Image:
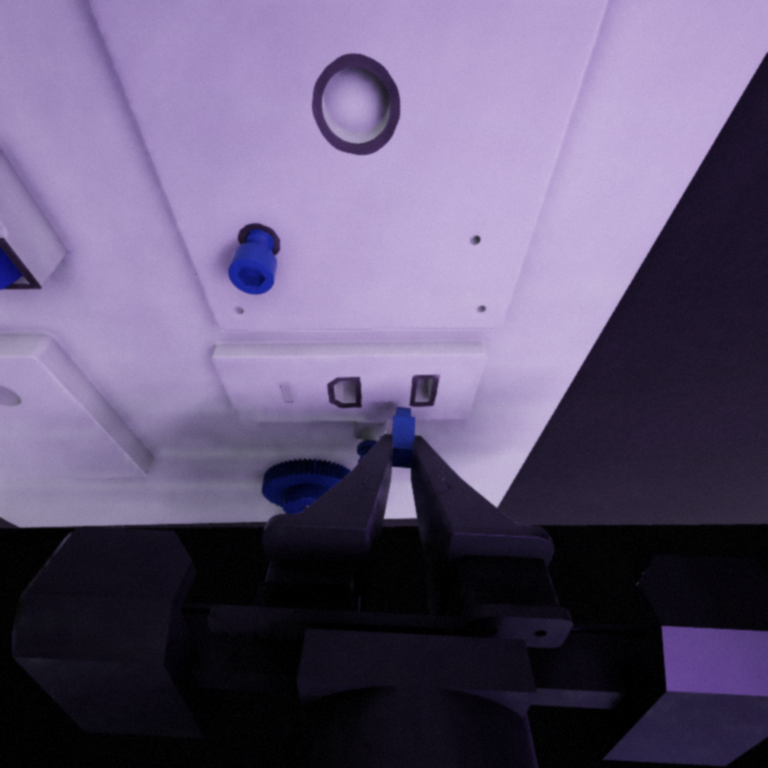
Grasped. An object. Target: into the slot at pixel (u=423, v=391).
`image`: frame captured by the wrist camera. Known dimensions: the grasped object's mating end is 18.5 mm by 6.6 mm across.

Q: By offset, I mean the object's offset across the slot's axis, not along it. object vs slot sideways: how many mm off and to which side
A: 12 mm, left
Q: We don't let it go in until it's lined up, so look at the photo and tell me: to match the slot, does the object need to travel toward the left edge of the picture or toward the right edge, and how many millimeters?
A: Toward the right edge, 12 mm
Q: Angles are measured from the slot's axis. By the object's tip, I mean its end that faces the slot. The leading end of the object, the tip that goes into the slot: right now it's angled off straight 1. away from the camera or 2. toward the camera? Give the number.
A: 1
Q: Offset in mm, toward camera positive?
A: -9 mm
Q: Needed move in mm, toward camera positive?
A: 9 mm
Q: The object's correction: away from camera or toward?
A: Toward the camera.
